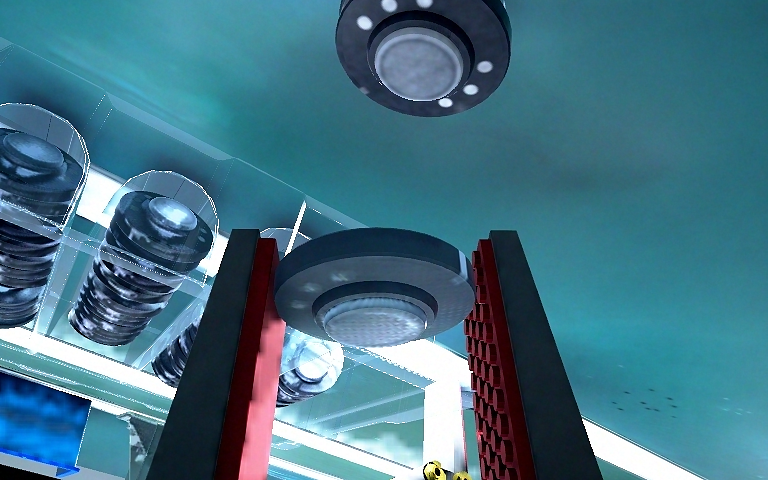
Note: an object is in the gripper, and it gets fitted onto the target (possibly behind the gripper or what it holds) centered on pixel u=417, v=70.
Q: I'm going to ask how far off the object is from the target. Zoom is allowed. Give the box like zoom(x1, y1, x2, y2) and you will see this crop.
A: zoom(170, 0, 600, 430)
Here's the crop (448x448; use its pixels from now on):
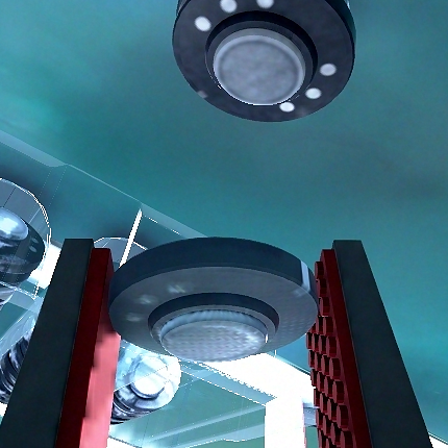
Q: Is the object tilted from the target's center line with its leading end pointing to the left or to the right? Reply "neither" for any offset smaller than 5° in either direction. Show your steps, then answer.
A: Leading end at [213, 292]
10 mm back along its center line: [214, 345]
If it were straight, that would be at [202, 345]
The difference has a component of 11.7 px to the right
At about 5.99 px/mm, that's 11.7 / 5.99 = 2.0 mm
Its rear end leans asin(2.0 / 10) = 12° that way, so its leading end points to the left
Answer: Left
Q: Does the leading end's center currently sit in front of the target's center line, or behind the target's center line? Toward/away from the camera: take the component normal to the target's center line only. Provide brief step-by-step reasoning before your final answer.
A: Leading end at [213, 292], target at [258, 73]
Gap along the axis ≈ 42.0 mm
Pushed straight on, it lands at [249, 119]
Its miss has a component of 46.8 px away from the viewer
Scale that way ≈ 3.64 px/mm
Offset = 46.8 / 3.64 = 12.9 mm
Answer: Behind
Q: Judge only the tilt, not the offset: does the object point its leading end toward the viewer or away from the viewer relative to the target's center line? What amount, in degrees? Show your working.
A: If it were straight, the object would be seen about 63° from end-on
It's seen about 62° from end-on
Its rear end leans 63 - 62 = 1° toward the viewer, so its leading end points away from the viewer
Answer: 1° away
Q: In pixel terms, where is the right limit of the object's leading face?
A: [313, 296]
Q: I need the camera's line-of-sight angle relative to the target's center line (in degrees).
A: 42
